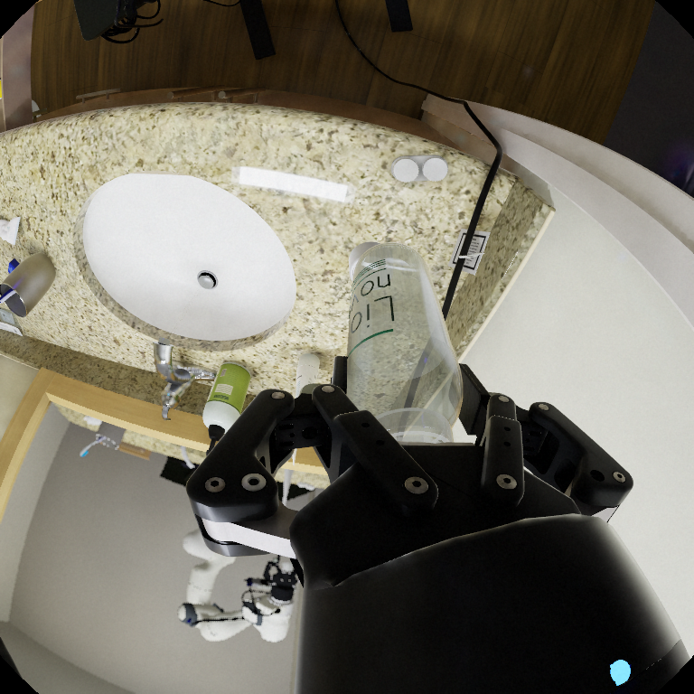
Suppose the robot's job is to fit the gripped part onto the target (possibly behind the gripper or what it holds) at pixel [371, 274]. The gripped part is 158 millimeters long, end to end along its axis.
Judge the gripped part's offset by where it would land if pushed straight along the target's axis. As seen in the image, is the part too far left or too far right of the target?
Too far right
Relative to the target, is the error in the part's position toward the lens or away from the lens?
Toward the lens
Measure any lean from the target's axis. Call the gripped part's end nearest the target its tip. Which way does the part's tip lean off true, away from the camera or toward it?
Away
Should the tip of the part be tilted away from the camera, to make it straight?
No
